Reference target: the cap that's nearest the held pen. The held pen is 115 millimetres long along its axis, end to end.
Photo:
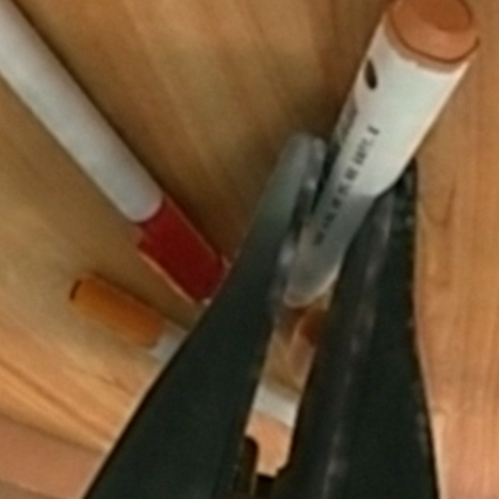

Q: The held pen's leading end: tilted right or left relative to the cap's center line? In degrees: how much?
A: Left, 5°
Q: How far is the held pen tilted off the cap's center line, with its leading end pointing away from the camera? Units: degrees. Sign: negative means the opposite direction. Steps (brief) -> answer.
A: If it were straight, the held pen would be seen about 26° from end-on
It's seen about 21° from end-on
Its back end leans 26 - 21 = 5° toward the camera, so its leading end points away from the camera
Answer: 5
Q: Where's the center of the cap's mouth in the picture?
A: [319, 327]
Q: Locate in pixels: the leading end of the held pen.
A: [289, 305]
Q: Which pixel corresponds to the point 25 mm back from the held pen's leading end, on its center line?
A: [306, 272]
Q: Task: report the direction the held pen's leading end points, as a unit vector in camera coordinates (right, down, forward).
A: [-0.20, 0.33, 0.92]
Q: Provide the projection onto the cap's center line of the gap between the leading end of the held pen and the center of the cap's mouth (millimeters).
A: 8.3 mm
